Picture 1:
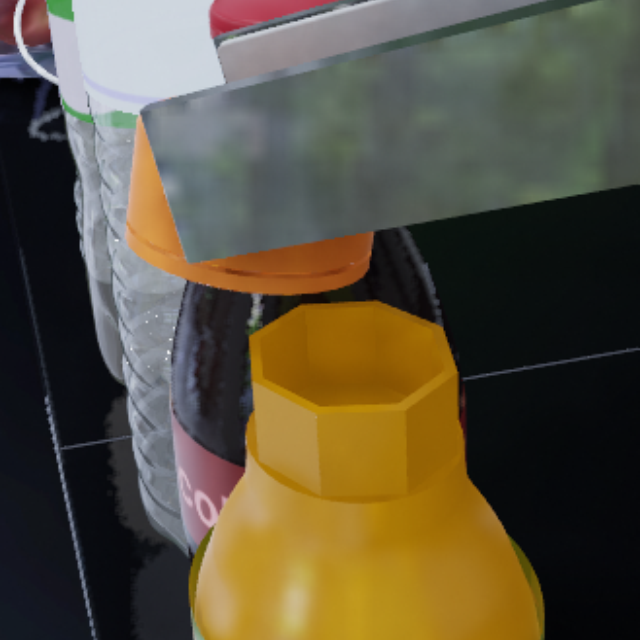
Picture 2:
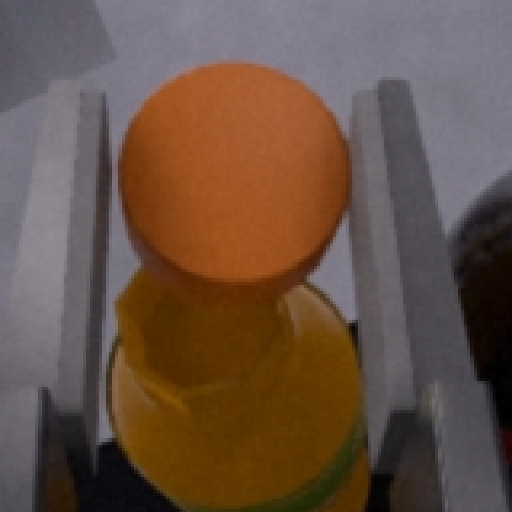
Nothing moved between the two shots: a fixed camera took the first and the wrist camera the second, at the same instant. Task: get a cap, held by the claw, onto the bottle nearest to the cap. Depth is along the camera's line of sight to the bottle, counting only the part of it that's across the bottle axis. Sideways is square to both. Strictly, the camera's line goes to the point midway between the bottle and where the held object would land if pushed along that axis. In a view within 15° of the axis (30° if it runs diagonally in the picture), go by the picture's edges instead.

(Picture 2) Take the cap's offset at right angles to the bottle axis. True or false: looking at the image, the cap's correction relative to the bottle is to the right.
False
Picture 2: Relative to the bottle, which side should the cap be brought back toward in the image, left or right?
Left
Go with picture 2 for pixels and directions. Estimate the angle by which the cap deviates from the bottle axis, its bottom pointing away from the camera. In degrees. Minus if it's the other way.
11.8
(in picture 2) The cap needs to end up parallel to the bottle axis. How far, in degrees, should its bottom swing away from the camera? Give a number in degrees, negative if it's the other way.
-11.8
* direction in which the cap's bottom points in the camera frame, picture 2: [-0.04, 0.30, 0.95]
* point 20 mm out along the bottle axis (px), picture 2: (175, 270)
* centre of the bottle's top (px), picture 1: (348, 353)
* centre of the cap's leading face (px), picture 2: (230, 202)
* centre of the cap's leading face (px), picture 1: (244, 248)
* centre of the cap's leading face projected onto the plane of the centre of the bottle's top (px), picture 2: (239, 231)
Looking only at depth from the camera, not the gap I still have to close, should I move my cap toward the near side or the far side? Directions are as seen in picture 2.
Toward the near side.
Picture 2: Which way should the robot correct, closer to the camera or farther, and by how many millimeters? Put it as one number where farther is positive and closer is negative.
-11 mm
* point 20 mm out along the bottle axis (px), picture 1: (342, 216)
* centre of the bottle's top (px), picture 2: (198, 315)
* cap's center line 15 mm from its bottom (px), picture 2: (234, 174)
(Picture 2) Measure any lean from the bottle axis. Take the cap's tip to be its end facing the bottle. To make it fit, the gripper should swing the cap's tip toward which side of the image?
Right
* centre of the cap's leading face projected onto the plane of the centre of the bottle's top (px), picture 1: (250, 320)
